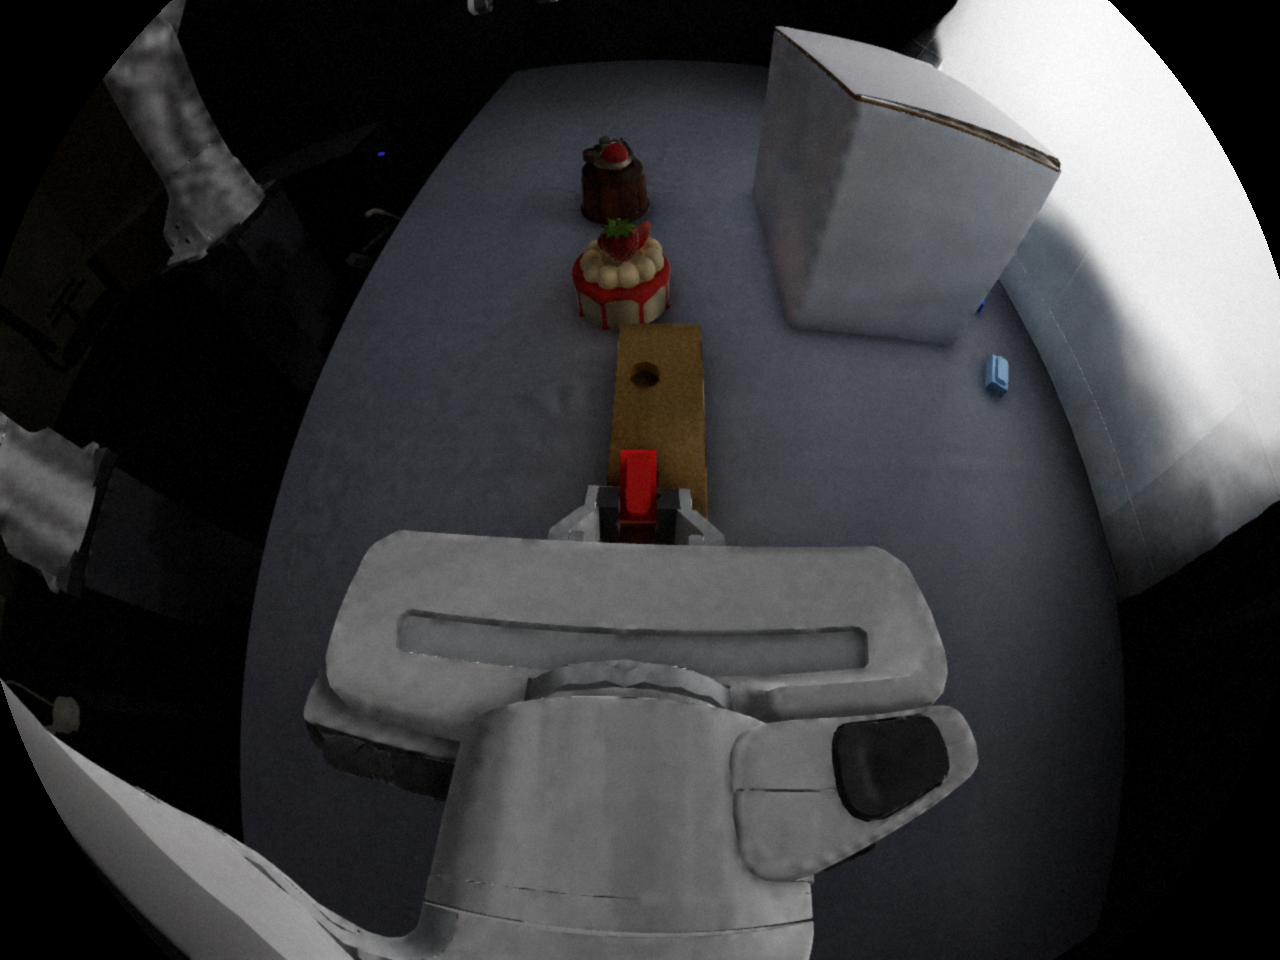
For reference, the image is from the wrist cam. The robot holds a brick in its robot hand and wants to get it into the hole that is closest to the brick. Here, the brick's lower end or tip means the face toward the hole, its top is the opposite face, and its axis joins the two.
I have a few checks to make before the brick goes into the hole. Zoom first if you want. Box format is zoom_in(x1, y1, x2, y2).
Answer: zoom_in(560, 420, 700, 560)
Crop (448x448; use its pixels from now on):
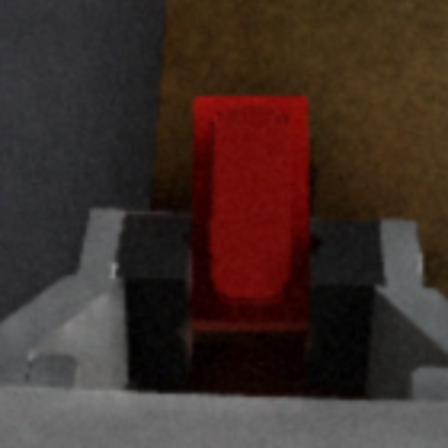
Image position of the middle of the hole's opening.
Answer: [253, 237]
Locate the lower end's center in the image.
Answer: [251, 220]
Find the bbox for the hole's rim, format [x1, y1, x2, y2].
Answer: [187, 135, 316, 345]
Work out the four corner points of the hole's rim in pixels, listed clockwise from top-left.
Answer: [200, 135], [316, 138], [310, 345], [187, 342]
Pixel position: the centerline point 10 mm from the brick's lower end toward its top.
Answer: [250, 207]
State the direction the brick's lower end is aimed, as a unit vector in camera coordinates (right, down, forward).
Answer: [0.01, 0.20, 0.98]
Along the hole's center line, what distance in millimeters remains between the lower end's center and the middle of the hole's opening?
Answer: 7 mm
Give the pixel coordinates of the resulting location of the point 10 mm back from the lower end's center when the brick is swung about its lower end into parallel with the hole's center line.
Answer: [249, 191]
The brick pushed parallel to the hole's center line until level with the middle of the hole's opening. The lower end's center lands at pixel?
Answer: [253, 240]
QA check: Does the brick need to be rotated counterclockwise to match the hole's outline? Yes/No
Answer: No
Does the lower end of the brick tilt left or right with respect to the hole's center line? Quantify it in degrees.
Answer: 0°
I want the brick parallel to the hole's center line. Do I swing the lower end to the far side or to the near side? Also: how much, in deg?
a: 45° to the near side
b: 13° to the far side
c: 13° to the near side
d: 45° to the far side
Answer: c
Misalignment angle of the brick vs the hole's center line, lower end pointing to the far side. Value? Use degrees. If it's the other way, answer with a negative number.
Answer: 13
